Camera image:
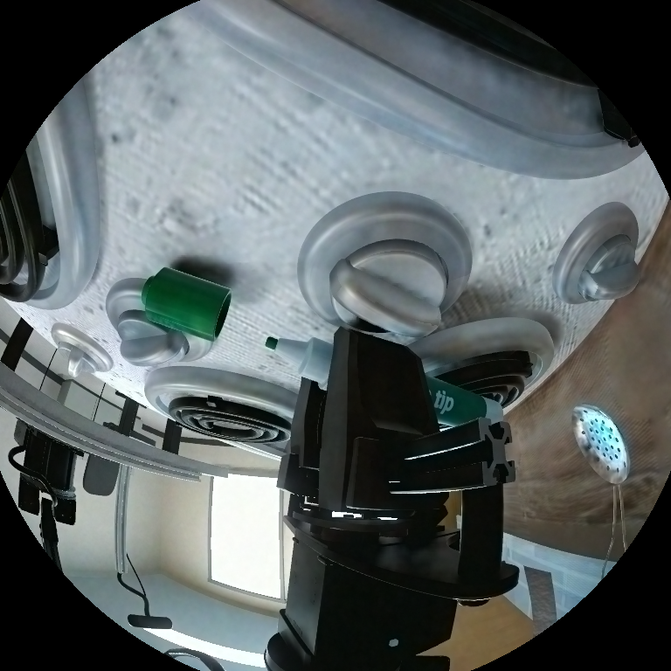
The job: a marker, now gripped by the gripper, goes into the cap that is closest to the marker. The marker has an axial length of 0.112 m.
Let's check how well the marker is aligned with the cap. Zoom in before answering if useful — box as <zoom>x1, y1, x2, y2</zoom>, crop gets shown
<zoom>160, 180, 350, 370</zoom>
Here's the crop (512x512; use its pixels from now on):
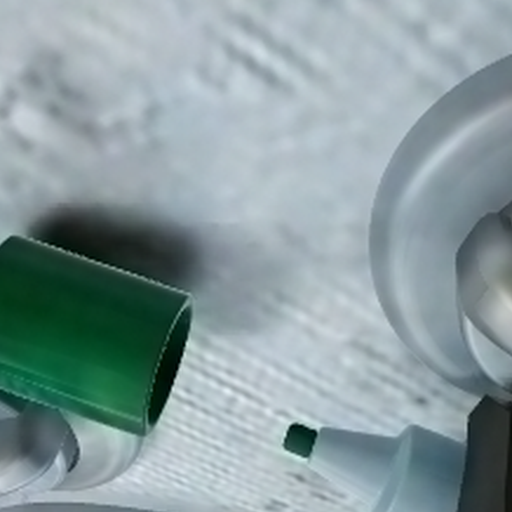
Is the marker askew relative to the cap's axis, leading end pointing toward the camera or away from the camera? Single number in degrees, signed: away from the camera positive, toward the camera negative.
2
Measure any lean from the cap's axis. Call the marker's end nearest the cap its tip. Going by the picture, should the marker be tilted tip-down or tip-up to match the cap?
tip-down
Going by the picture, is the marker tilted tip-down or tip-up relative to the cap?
tip-up
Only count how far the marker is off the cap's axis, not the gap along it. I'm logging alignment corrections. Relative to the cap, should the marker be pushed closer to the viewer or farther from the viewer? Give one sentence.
It should be pushed closer to the viewer.
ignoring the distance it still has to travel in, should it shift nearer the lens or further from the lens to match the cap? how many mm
nearer the lens, 3.0 mm
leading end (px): [285, 434]
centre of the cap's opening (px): [169, 366]
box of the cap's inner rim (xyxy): [148, 306, 190, 425]
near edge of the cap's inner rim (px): [160, 361]
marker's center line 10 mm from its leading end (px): [363, 464]
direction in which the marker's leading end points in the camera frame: [-0.90, -0.36, -0.25]
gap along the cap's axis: 1.54 cm
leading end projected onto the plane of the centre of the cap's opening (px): [164, 394]
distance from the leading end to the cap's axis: 0.45 cm
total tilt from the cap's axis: 4°
